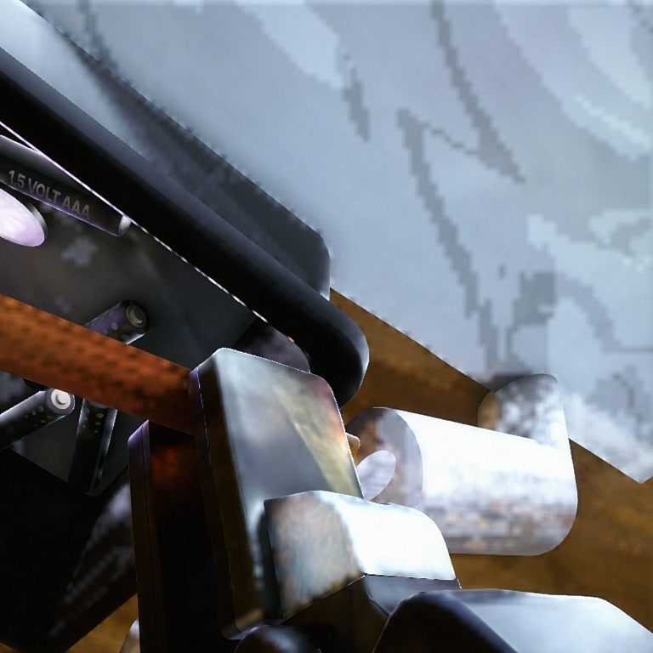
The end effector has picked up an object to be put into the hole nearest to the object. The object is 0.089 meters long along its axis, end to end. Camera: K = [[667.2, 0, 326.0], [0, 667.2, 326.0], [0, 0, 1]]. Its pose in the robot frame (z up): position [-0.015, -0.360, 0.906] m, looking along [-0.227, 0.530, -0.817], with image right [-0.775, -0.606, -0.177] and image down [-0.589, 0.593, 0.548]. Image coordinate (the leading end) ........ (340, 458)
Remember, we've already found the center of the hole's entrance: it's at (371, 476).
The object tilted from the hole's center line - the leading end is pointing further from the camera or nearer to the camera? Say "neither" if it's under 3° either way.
neither
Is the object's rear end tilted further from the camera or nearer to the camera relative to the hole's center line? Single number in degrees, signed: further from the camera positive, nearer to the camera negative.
2
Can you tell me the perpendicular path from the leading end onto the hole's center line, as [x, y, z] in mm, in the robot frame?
[-0.2, 3.8, 0.4]
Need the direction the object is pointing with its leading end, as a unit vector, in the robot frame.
[-0.93, 0.06, -0.37]
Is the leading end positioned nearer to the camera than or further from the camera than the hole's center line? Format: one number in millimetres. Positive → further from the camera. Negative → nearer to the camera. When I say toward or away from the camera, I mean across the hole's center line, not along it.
-3
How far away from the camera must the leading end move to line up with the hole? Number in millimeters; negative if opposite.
3
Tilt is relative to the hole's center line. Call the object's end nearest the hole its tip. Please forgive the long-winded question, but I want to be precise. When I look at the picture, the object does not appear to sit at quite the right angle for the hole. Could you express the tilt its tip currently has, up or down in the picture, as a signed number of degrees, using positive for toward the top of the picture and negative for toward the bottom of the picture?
-9°
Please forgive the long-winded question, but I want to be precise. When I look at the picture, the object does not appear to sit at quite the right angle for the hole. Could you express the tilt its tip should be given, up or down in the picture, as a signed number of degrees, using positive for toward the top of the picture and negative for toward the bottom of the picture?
+9°
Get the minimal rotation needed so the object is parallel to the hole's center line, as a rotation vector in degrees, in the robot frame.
[-2, -9, 3]
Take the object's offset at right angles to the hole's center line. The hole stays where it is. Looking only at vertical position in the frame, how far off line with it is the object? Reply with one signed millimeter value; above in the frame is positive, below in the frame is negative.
+2 mm
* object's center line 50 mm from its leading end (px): (64, 356)
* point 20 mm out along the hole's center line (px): (286, 465)
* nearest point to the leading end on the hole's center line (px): (327, 471)
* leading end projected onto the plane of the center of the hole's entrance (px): (383, 464)
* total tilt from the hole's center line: 9°
